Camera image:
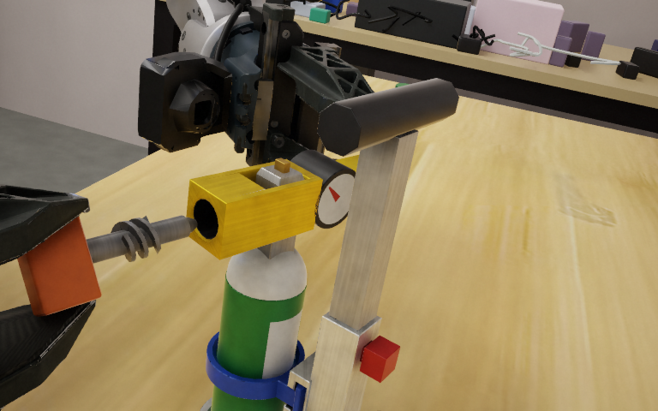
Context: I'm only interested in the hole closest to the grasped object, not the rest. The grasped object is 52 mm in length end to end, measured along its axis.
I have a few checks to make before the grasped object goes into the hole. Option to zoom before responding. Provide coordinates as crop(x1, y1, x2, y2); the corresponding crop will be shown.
crop(100, 170, 230, 300)
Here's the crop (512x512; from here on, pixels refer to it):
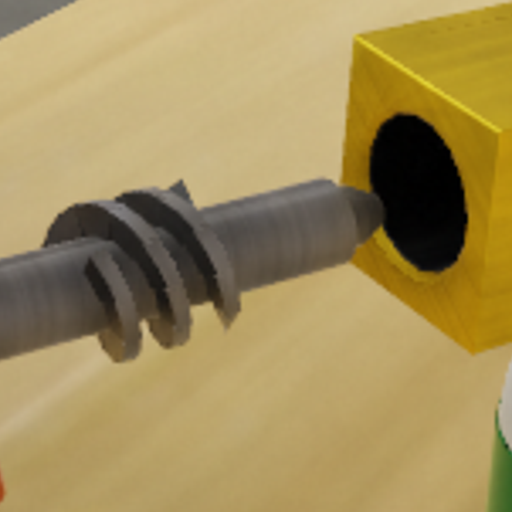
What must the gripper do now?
It's lined up and straight, so push it straight in.
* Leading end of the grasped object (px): (378, 209)
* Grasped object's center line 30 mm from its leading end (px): (19, 304)
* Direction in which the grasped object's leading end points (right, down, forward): [0.70, -0.21, 0.68]
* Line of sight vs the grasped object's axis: 59°
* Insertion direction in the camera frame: [0.69, -0.21, 0.69]
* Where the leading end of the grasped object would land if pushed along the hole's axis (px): (402, 202)
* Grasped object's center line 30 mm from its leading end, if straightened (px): (24, 306)
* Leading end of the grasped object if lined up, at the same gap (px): (389, 200)
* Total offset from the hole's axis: 2 mm
